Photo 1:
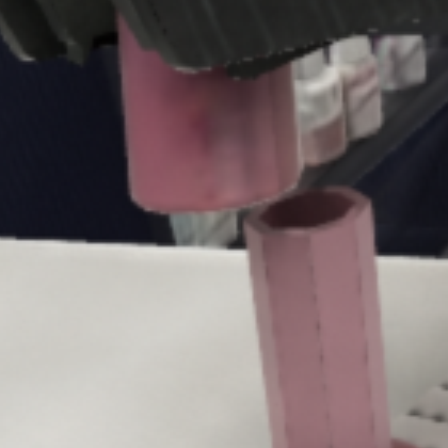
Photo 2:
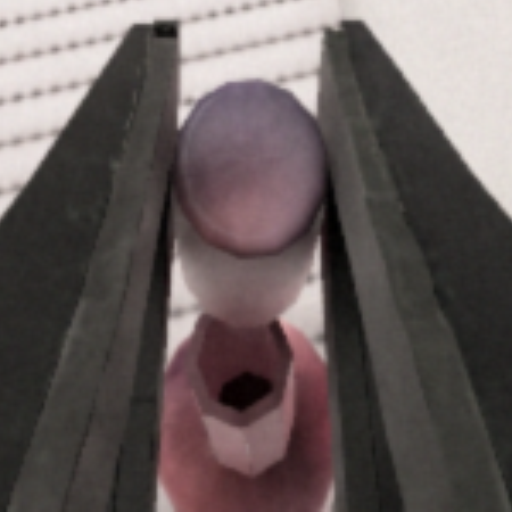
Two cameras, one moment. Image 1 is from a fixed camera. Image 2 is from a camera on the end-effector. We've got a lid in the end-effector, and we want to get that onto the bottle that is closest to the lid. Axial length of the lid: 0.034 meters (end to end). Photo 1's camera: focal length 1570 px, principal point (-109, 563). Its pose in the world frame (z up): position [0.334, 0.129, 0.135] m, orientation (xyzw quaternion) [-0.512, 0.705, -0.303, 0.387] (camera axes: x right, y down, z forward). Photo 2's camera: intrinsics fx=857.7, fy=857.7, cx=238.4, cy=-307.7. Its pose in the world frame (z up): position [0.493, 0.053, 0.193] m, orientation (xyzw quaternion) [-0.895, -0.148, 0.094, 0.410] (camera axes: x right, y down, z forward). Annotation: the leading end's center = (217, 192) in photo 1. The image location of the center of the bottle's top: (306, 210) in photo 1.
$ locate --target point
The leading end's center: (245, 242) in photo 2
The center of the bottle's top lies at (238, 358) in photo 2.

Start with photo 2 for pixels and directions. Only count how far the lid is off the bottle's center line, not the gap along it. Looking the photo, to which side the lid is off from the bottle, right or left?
Right
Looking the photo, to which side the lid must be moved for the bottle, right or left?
Left
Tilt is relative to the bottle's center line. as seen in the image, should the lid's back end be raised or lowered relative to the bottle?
it should be raised.
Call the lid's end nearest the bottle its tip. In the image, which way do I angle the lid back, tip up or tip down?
Tip down
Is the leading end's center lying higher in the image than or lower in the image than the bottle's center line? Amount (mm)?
higher, 9.8 mm
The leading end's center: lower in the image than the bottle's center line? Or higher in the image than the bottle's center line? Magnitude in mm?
higher, 9.8 mm
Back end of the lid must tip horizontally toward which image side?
Left
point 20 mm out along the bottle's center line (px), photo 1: (285, 10)
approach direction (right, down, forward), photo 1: [0.24, 0.82, 0.52]
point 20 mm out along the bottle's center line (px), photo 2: (228, 305)
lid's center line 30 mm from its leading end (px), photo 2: (250, 170)
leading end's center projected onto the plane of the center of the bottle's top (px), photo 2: (247, 258)
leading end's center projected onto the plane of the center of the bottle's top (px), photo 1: (224, 245)
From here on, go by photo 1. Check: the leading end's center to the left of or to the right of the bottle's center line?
left
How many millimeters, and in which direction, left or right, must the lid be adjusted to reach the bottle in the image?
8.3 mm, right
